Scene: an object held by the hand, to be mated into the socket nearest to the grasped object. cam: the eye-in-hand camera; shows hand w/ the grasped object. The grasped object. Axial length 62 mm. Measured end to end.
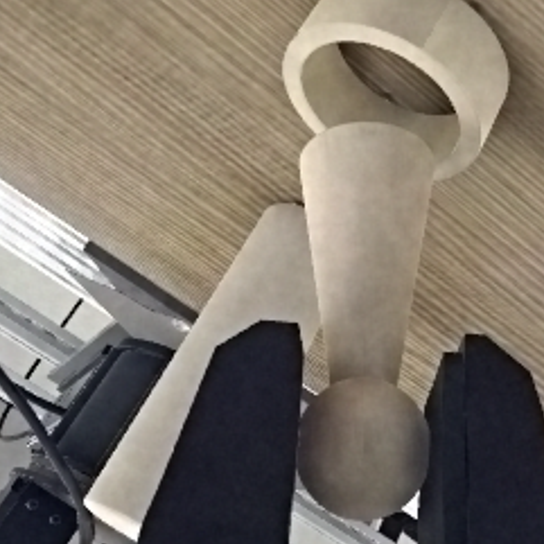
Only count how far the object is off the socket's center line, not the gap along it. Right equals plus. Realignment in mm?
-3 mm
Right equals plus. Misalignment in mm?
3 mm
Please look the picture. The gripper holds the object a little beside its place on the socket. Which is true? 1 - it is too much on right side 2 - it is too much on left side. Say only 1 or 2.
1
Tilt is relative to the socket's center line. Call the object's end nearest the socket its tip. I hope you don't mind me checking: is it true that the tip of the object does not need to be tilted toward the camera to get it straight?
No
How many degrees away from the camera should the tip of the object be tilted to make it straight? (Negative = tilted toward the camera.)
-10°
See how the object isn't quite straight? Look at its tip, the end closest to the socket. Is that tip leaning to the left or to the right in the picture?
Left
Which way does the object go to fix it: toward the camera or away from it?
Away from the camera, 2 mm.
